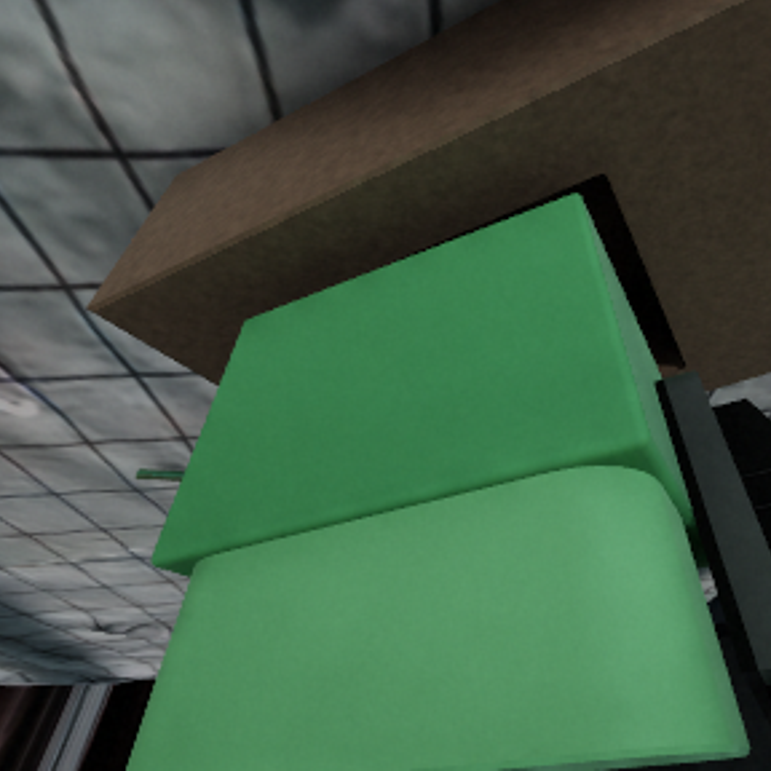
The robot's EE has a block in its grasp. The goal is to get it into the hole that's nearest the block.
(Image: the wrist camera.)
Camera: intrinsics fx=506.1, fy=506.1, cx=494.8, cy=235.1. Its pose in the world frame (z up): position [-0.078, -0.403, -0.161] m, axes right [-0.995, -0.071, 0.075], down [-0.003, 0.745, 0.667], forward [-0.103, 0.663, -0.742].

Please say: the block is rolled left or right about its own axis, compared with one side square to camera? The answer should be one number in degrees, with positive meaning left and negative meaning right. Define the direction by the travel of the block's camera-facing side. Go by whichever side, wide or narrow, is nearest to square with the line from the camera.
+24.9
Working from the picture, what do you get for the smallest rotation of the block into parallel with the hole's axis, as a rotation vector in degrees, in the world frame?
[0, -1, 0]
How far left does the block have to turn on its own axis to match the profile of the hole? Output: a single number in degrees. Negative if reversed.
+1.2
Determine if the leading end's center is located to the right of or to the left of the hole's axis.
left
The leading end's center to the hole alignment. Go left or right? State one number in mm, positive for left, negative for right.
-6.2
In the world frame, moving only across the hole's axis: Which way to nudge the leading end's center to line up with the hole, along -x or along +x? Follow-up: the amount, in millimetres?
7.0 mm -x
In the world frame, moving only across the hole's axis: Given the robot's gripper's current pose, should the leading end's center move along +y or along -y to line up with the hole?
+y
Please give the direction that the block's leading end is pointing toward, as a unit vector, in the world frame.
[-0.02, 0.00, -1.00]
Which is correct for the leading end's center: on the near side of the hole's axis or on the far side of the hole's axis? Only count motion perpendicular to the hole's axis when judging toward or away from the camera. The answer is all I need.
near side
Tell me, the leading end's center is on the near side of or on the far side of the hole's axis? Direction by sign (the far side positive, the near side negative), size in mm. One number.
-7.5
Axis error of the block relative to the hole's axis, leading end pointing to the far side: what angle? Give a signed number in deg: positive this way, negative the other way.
-0.1
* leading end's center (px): [479, 359]
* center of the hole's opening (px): [507, 341]
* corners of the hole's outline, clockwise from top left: [282, 308], [605, 171], [687, 367], [450, 441]
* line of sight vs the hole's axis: 54.0°
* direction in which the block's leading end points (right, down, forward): [-0.05, -0.67, 0.74]
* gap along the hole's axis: 9.0 mm
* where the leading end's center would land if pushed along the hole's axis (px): [477, 323]
